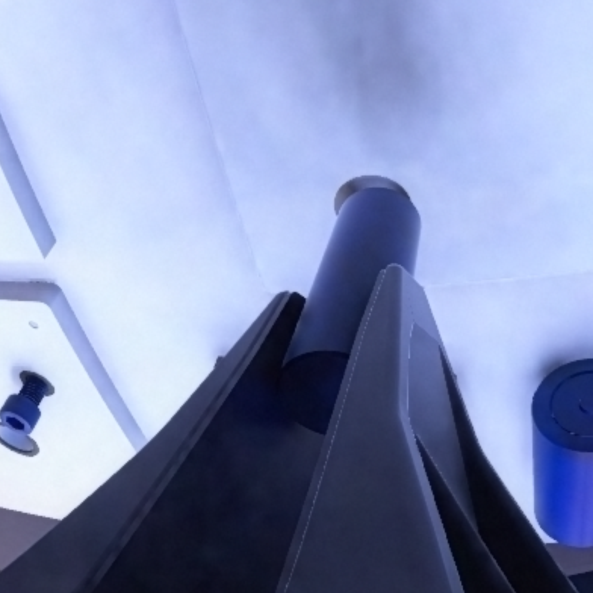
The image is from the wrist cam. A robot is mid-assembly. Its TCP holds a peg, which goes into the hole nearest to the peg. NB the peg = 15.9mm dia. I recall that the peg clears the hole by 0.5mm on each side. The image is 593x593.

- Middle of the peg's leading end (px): (379, 223)
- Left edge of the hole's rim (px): (334, 201)
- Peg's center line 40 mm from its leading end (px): (345, 355)
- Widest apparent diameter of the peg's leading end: 84 px
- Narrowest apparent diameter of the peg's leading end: 72 px
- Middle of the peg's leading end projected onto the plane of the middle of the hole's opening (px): (387, 166)
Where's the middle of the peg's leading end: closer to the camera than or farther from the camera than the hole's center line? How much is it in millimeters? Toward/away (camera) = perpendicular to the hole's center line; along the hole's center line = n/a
Closer, 11.5 mm
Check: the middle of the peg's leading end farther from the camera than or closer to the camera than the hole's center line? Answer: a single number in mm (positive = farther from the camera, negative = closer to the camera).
-11.5
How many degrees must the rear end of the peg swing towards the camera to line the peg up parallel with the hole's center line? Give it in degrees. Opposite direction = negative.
-9
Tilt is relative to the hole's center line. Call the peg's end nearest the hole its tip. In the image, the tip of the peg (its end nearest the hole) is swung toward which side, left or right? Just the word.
right
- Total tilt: 10°
